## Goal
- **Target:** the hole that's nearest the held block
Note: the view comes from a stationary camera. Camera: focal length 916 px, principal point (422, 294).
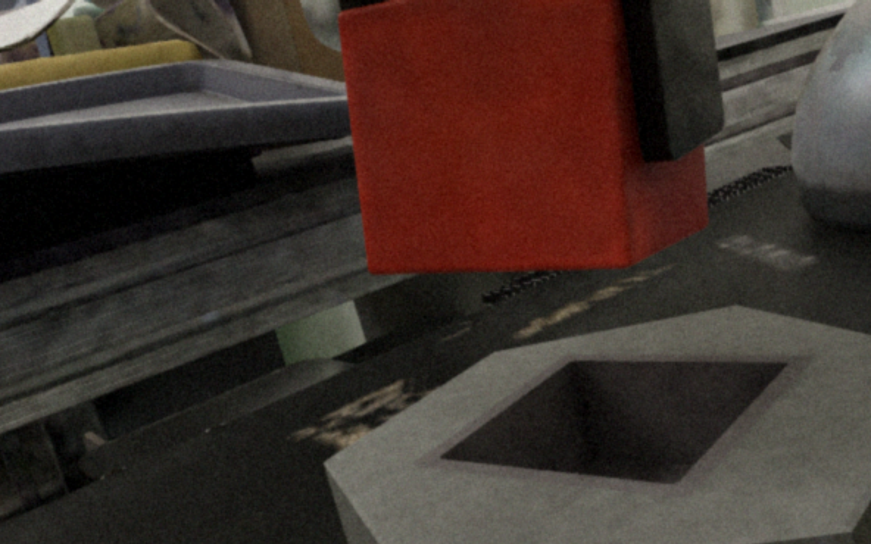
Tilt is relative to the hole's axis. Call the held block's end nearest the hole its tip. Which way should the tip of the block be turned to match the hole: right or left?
Right

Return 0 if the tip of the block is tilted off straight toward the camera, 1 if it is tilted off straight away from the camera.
0

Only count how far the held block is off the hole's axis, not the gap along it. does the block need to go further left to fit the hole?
no

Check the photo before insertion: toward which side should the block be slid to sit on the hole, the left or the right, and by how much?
The right, 5 mm

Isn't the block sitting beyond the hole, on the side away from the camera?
No

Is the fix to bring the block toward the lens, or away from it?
Away from the lens, 1 mm.
